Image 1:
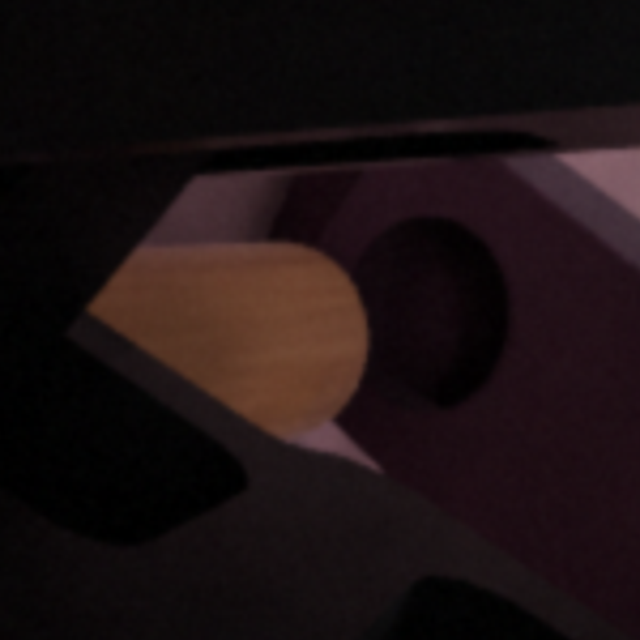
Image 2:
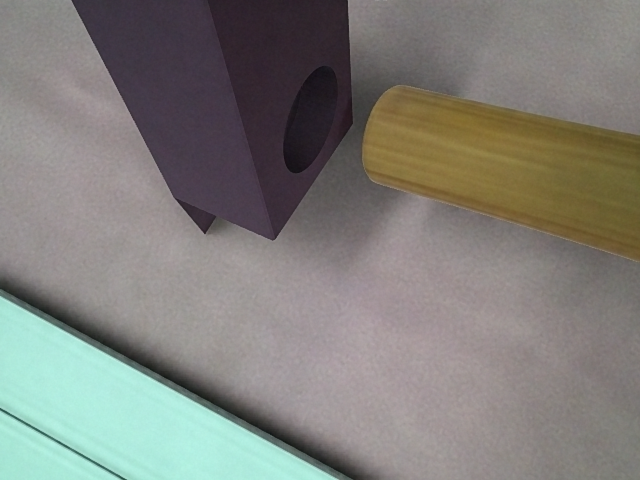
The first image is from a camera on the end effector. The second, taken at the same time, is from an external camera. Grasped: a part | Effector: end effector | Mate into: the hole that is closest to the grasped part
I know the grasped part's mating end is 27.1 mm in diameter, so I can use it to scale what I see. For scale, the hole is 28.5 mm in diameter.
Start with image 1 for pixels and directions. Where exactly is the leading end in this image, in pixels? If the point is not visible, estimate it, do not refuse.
(284, 337)

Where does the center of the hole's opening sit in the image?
(424, 312)

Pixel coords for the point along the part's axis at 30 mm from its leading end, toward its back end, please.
(190, 352)

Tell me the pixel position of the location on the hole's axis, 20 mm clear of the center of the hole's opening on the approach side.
(353, 310)

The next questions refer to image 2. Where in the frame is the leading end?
(385, 134)

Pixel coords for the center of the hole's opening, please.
(312, 121)

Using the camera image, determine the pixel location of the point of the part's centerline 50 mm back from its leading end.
(574, 182)

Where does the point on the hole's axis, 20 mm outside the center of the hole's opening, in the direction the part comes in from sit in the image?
(382, 145)

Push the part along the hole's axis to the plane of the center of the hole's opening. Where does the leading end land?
(335, 116)

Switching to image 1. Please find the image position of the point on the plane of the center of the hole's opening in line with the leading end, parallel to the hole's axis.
(342, 337)

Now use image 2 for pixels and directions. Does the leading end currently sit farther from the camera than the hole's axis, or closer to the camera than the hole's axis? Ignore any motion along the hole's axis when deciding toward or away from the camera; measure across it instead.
Farther

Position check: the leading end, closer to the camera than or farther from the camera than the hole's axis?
Farther

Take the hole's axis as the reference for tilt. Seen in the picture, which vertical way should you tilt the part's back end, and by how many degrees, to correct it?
Down, 4°

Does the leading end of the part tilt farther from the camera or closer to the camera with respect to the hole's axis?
Farther

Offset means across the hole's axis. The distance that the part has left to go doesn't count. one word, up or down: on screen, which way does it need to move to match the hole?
down

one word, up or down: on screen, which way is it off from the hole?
up
